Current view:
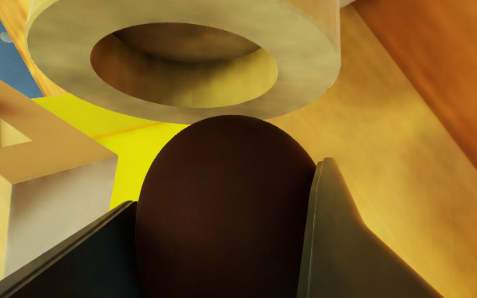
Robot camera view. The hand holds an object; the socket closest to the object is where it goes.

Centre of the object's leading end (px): (219, 116)
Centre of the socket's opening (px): (184, 72)
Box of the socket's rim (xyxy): [90, 22, 277, 107]
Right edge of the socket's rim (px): (276, 79)
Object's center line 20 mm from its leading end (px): (233, 215)
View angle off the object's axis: 81°
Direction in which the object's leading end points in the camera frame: [-0.14, -0.98, 0.11]
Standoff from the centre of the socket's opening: 7.0 mm
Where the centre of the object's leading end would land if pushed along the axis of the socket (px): (221, 84)
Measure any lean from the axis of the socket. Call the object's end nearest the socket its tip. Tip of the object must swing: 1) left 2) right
2
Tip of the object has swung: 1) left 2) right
1
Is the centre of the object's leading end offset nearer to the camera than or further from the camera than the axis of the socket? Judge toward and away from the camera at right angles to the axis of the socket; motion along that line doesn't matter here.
Further
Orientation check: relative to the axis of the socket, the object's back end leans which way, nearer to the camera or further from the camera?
Further
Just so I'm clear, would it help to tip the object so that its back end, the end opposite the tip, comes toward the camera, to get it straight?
Yes
